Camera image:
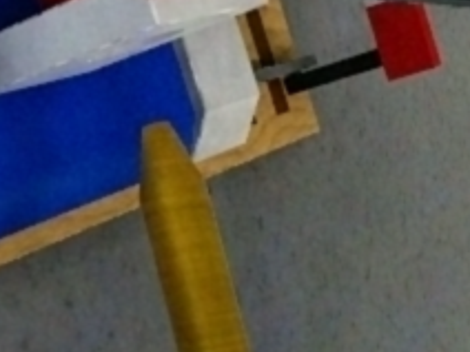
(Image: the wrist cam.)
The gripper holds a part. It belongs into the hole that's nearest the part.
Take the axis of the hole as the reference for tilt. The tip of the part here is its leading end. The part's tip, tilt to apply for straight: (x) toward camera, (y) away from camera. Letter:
x
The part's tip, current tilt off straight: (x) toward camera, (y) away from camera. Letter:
y
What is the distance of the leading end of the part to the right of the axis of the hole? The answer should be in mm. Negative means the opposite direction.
-1
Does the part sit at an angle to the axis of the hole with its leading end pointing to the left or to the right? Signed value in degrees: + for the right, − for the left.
2.4
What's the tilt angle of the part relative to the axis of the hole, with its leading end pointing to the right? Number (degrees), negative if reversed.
2.4
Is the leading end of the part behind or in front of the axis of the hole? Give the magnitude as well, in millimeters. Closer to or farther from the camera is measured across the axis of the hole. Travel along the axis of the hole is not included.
Unclear from this view: probably between 8 mm in front and 9 mm behind. I'd look again from closer, or from another side.
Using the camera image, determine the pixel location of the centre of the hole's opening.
(135, 44)
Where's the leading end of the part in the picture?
(155, 125)
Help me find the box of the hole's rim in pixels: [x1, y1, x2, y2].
[93, 30, 177, 57]
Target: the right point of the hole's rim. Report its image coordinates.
(178, 31)
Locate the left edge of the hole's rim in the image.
(93, 57)
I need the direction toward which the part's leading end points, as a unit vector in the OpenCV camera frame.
[-0.25, -0.96, 0.12]
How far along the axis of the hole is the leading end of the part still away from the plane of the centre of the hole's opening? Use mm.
9 mm
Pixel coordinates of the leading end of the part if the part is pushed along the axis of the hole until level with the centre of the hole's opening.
(131, 46)
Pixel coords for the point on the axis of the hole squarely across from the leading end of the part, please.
(160, 124)
